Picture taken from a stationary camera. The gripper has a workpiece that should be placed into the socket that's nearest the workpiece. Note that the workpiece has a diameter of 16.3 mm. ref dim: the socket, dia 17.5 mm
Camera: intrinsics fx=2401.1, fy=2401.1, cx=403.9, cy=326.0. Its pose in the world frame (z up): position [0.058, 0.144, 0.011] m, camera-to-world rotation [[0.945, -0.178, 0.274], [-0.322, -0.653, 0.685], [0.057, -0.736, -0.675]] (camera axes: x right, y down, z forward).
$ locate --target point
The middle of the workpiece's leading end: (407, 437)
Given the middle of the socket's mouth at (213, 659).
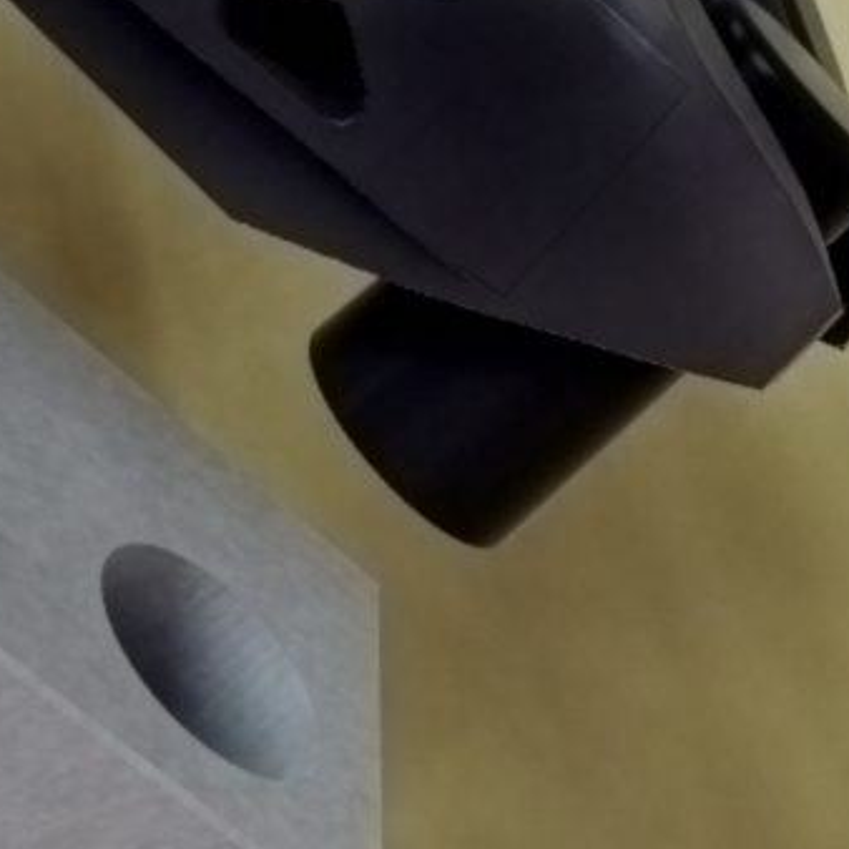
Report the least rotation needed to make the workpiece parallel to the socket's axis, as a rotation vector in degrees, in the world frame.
[-1, -1, 1]

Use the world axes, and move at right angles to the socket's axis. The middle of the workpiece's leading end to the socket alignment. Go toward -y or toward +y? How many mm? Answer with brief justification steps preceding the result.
Move toward the bottom of the picture ≈ 1.9 mm, along [0.49, -0.73, -0.48]
Move further from the camera ≈ 0.0 mm, along [0.52, 0.69, -0.51]
y: 1.9 × -0.73 + 0.0 × 0.69 = -1.4 mm
Answer: 1.4 mm -y

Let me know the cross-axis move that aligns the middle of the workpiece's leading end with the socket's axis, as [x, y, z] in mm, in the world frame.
[0.9, -1.4, -0.9]

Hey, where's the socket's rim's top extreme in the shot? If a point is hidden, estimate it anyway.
(114, 549)

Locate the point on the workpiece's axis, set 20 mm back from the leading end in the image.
(669, 209)

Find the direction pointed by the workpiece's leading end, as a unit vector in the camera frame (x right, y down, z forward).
[-0.71, 0.63, 0.30]

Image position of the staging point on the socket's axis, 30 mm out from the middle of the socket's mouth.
(578, 329)

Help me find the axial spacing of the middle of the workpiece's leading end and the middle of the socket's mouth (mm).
18.3

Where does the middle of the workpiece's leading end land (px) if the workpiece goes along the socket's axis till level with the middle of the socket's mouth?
(191, 634)
